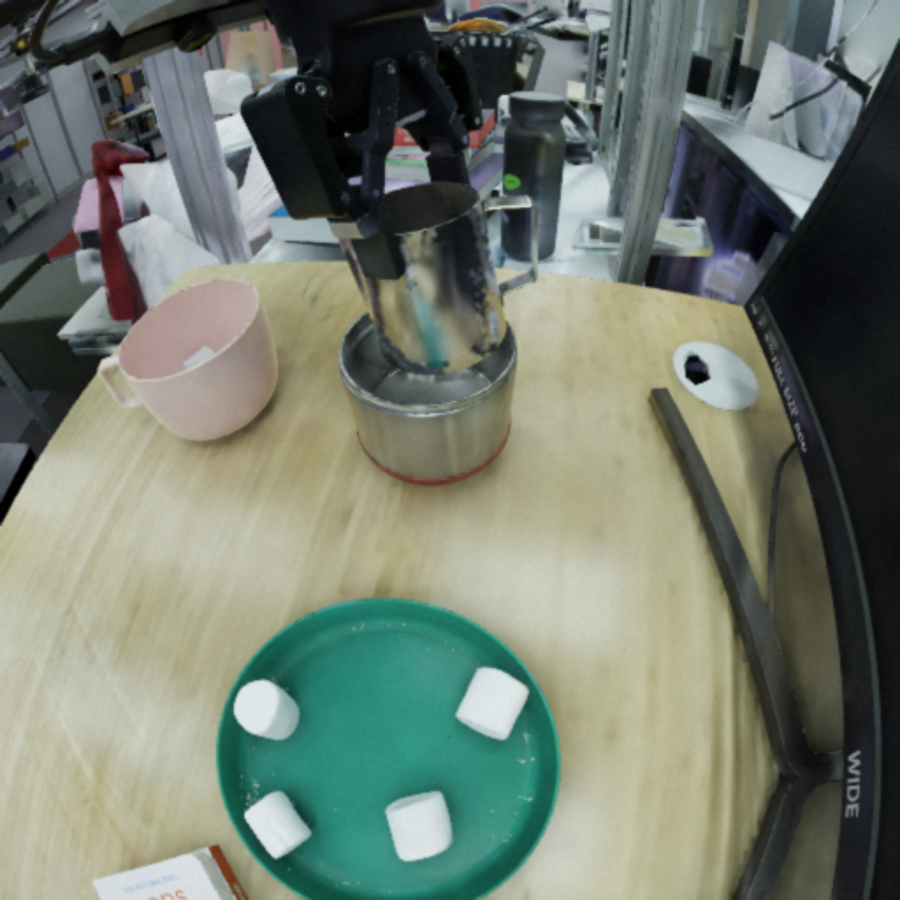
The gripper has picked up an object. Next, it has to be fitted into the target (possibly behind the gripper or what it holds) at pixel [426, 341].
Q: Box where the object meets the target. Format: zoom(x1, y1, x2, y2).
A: zoom(270, 120, 670, 520)
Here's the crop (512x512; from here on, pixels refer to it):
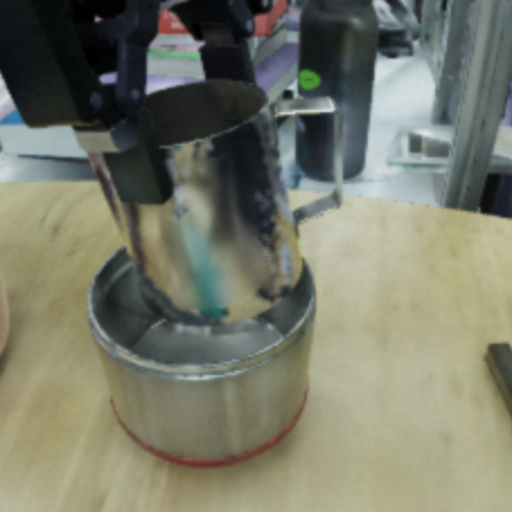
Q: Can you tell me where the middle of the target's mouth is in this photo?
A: (200, 283)
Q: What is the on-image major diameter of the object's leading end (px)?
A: 164 px
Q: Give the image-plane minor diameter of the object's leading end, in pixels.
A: 97 px
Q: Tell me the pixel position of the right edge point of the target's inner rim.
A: (310, 277)
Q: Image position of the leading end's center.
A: (219, 271)
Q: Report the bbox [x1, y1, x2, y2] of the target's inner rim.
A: [91, 222, 310, 363]
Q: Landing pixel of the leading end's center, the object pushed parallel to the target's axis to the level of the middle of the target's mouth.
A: (220, 283)
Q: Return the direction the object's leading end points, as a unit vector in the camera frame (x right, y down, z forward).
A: [0.17, 0.61, 0.78]
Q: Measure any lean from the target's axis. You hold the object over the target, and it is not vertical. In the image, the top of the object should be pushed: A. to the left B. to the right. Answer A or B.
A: B
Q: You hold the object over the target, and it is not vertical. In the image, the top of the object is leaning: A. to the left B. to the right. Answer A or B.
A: A
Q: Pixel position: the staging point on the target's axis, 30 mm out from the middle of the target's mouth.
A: (196, 234)
